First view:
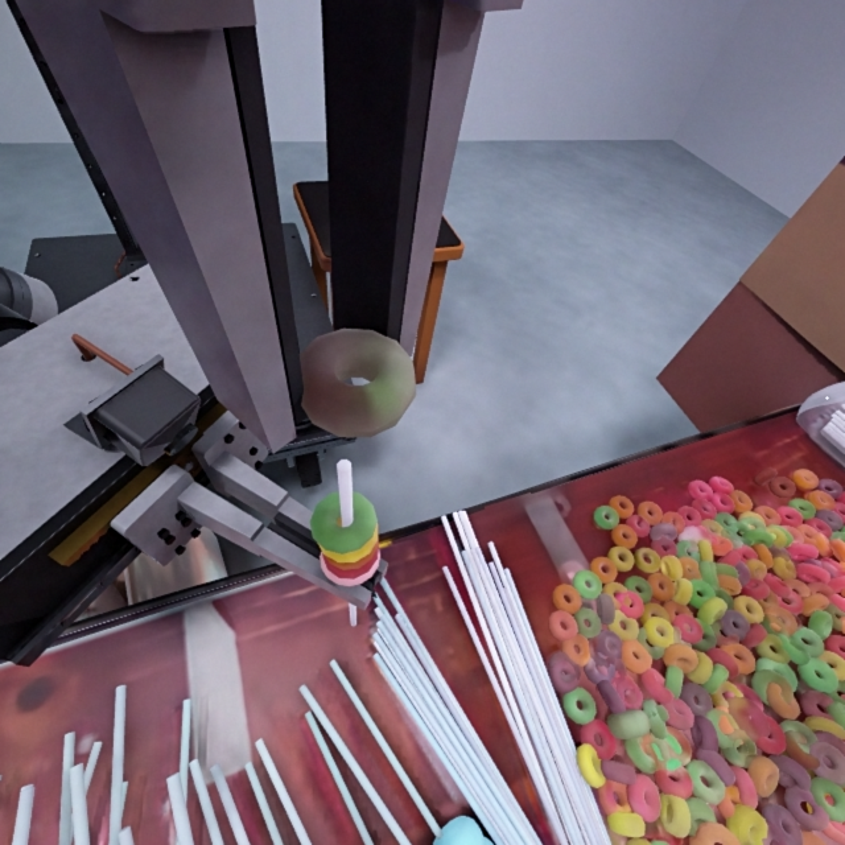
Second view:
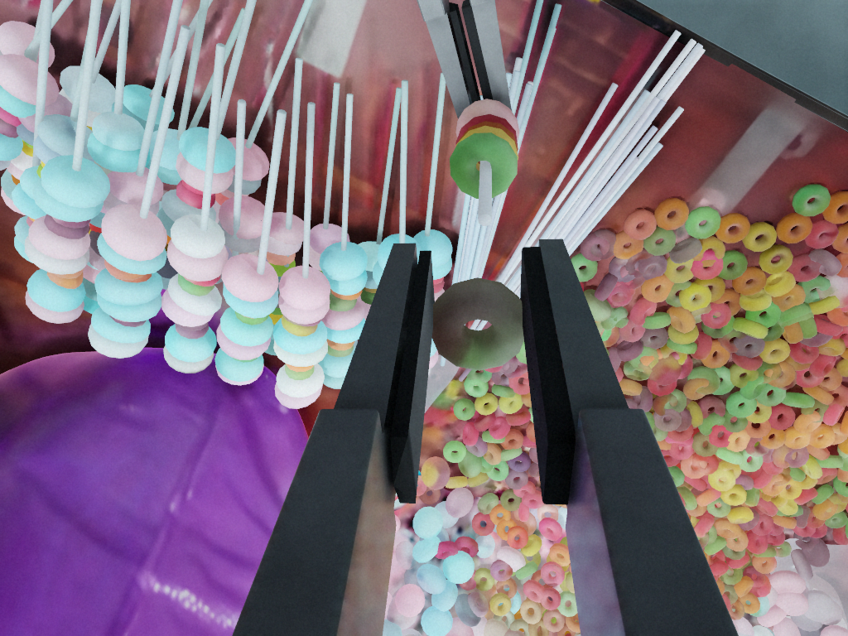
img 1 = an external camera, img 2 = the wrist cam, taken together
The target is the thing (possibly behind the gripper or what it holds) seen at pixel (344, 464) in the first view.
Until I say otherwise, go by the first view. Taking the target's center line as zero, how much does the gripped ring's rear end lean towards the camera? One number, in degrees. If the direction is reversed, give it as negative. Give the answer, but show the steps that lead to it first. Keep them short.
If it were straight, the gripped ring would be seen about 39° from end-on
It's seen about 39° from end-on
Its rear end leans 39 - 39 = 0°
Answer: 0
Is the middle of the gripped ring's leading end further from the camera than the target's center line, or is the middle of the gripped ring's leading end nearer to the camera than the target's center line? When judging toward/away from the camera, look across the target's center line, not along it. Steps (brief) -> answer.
The first view: leading end at (355, 397), target at (344, 464)
The second view: leading end at (478, 313), target at (485, 220)
Let g be the gap along the axis, d the offset away from the first view's camera, and s the offset to the right in the first view
s ≈ 2.2 mm
In the first view it looks 10.4 mm out along the axis: 0.5 g + 0.86 d - 0.02 s = 10.4
In the second view it looks 17.2 mm out along the axis: 0.43 g - 0.66 d + 0.61 s = 17.2
Solving: g = 29.3 mm, d = -4.9 mm
Answer: Nearer
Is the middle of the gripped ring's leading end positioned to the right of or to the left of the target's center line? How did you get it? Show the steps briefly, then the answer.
Leading end at (355, 397), target at (344, 464)
Gap along the axis ≈ 29.1 mm
Pushed straight on, it lands at (355, 484)
Its miss has a component of 10.5 px to the right
Scale that way ≈ 4.71 px/mm
Offset = 10.5 / 4.71 = 2.2 mm
Answer: Right
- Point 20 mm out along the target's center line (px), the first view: (342, 408)
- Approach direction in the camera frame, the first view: [-0.13, 0.58, 0.80]
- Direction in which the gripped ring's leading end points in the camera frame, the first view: [-0.14, 0.59, 0.80]
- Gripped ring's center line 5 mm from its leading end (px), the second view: (478, 328)
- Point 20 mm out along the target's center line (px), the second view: (486, 265)
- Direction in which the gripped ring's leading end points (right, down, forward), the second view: [0.07, -0.58, 0.81]
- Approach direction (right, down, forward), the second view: [0.08, -0.58, 0.81]
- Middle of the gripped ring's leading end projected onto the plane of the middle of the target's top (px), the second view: (478, 240)
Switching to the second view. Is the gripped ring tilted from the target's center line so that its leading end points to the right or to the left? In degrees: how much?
Left, 1°
